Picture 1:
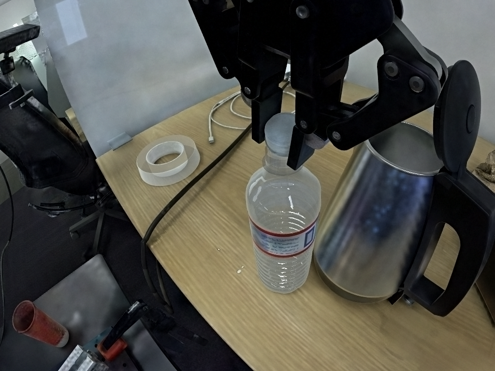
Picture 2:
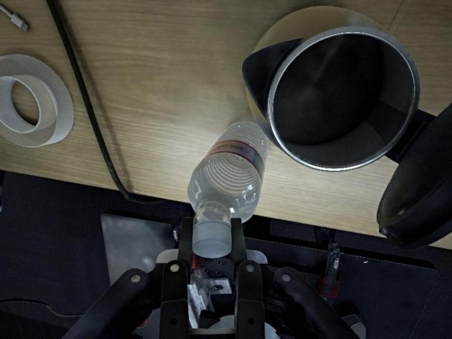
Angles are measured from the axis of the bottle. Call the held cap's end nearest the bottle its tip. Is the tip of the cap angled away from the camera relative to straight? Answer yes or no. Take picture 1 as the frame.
yes
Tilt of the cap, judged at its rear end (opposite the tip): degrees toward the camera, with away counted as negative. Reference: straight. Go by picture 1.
24°
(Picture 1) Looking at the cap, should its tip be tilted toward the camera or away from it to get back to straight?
toward
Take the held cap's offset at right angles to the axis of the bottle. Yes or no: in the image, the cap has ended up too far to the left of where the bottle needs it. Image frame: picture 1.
No
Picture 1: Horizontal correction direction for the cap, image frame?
left
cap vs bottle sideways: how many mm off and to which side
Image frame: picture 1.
2.7 mm, right
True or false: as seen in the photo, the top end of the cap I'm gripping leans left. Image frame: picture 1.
True
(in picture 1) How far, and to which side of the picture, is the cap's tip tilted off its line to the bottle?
3° to the right
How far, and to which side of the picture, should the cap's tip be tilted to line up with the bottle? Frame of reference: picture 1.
3° to the left
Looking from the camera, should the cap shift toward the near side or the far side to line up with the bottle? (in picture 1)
Far side
